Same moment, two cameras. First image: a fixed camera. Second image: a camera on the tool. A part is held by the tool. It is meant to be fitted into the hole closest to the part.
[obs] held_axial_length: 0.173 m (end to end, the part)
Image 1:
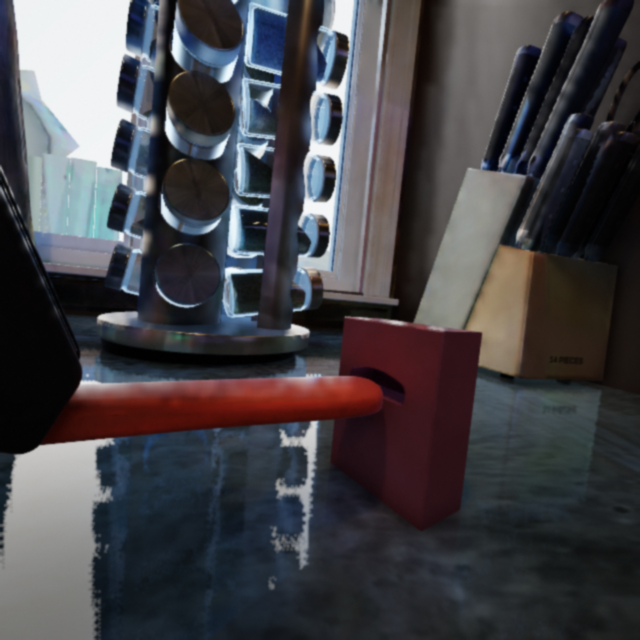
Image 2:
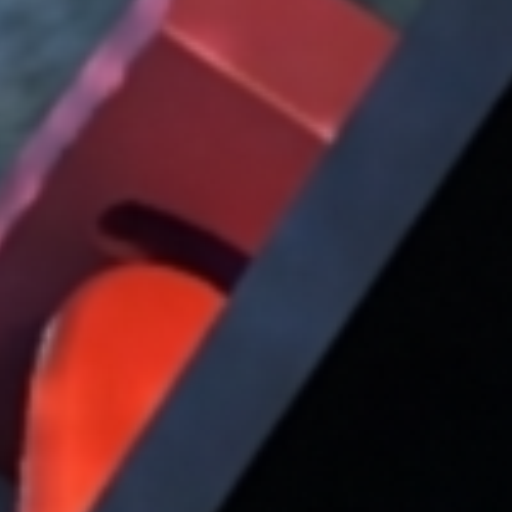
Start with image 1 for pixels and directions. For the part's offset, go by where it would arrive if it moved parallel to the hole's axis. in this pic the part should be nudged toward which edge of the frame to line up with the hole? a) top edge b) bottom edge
a
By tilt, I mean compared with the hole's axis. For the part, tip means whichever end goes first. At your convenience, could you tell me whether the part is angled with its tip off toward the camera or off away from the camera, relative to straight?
Away
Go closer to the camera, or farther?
Closer.
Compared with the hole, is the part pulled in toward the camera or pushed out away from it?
Pushed out
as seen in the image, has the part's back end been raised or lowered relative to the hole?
it's been raised.
